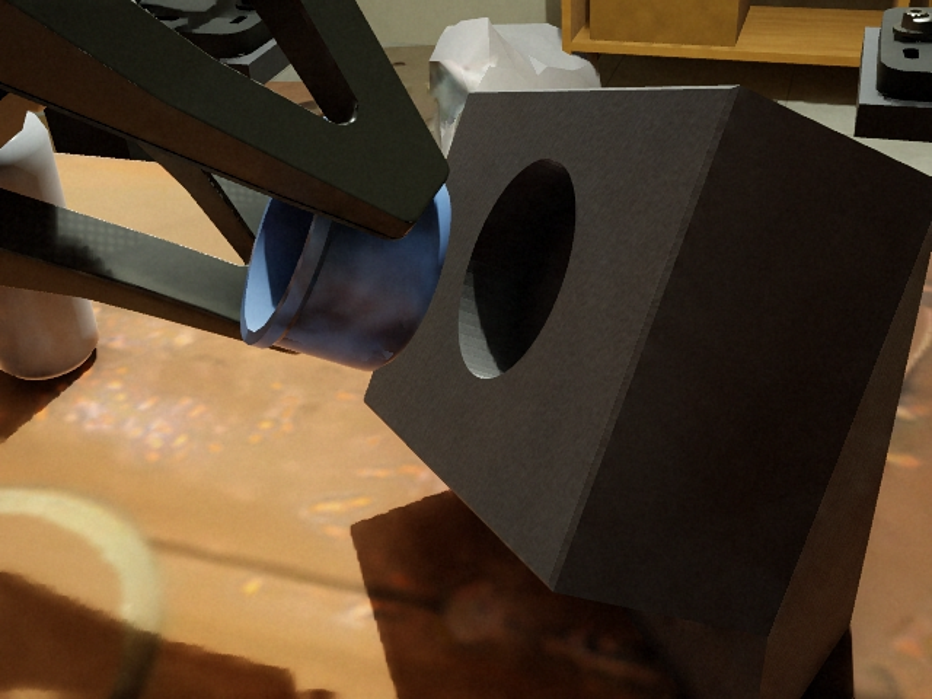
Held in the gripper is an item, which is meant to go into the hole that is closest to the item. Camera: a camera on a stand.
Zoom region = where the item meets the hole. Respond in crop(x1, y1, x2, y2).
crop(110, 80, 670, 640)
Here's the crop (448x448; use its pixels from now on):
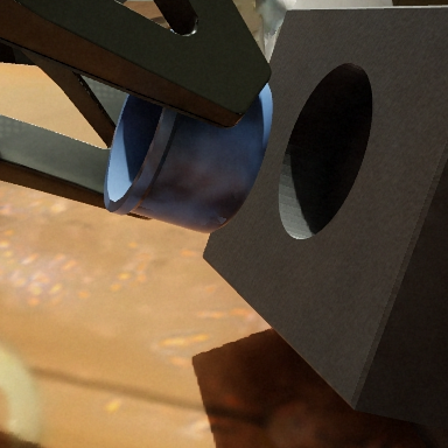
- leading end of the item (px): (237, 154)
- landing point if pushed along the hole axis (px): (307, 177)
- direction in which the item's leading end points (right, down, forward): [0.87, 0.28, 0.40]
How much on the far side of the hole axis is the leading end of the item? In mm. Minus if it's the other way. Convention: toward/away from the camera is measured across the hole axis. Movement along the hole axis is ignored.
+2
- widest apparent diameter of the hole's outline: 184 px
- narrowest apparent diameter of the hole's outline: 76 px
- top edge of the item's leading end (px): (264, 74)
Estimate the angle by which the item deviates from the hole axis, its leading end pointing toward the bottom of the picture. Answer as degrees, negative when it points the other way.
+1
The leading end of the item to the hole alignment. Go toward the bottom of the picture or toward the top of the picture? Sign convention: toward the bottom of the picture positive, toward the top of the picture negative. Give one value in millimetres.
-6
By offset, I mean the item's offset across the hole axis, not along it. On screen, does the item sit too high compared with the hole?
No
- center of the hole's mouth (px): (321, 150)
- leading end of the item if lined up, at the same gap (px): (251, 125)
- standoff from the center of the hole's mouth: 15 mm
